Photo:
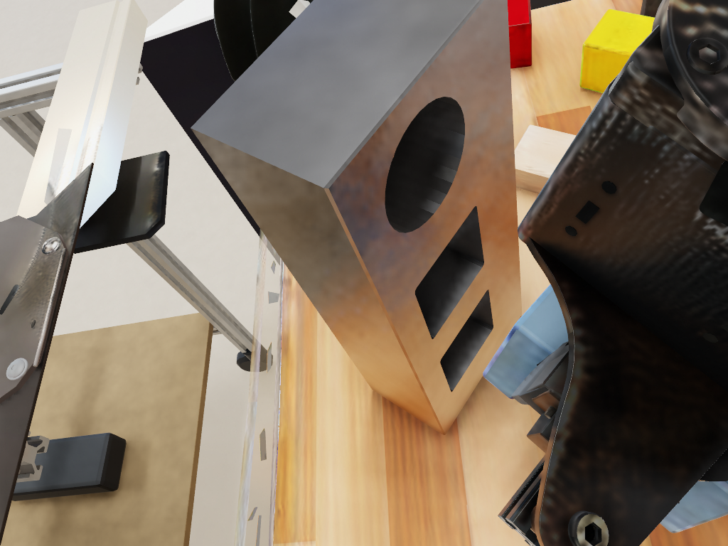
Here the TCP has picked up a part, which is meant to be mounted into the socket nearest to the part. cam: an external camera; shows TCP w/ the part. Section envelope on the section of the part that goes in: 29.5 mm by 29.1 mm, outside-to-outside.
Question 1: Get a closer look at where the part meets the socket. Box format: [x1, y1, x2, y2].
[340, 90, 630, 380]
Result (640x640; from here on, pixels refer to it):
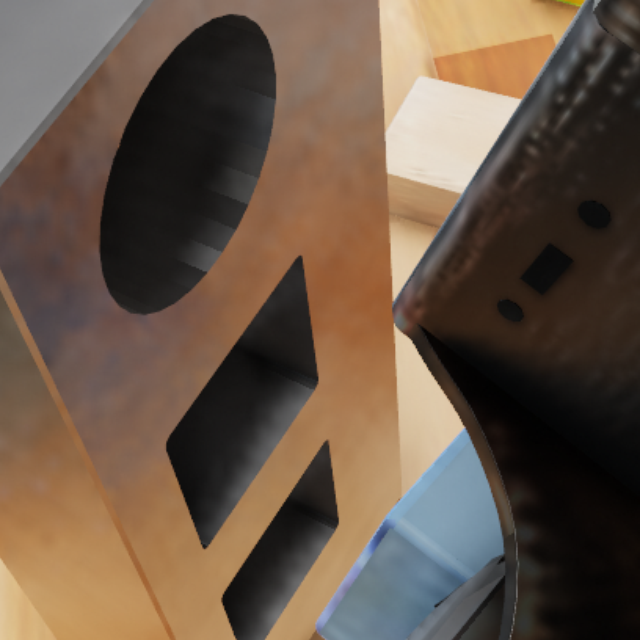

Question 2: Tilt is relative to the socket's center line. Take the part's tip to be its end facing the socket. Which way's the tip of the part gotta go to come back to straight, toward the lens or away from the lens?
Away

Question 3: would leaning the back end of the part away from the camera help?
no

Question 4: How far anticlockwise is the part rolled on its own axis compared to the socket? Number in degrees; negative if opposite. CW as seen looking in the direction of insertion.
-17

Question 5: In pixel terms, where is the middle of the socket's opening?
[250, 409]

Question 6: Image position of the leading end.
[408, 504]

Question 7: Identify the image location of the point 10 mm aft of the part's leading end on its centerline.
[475, 555]

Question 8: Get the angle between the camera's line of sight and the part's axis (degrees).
87

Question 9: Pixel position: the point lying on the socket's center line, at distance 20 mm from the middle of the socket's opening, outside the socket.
[385, 474]

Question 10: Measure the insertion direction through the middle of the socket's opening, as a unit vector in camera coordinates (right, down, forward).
[-0.78, -0.41, 0.48]

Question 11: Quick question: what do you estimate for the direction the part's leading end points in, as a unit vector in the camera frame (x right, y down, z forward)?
[-0.74, -0.60, 0.31]

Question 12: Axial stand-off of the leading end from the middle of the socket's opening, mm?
24.1 mm

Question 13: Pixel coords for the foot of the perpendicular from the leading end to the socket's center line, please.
[415, 488]

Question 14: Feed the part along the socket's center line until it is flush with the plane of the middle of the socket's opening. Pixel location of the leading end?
[243, 424]
